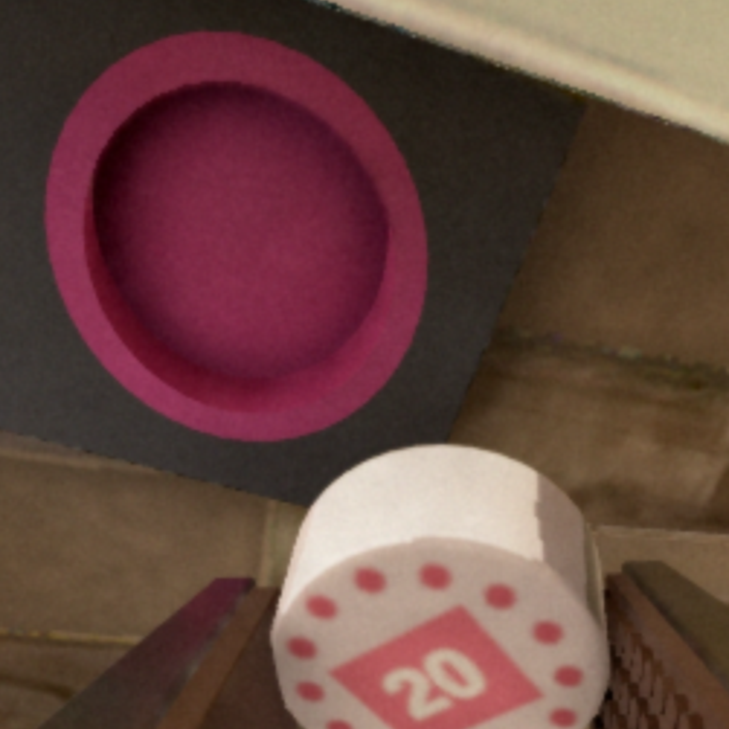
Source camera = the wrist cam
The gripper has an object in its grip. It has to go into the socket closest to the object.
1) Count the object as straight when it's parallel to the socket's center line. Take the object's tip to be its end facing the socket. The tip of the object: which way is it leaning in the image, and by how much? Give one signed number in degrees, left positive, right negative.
-10°
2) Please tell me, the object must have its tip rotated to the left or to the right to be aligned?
To the left.
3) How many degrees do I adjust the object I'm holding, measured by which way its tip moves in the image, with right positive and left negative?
-10°
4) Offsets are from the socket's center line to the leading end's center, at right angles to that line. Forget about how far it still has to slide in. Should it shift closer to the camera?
Yes
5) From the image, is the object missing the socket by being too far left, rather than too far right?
No
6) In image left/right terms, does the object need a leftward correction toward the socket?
Yes
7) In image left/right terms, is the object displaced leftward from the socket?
No
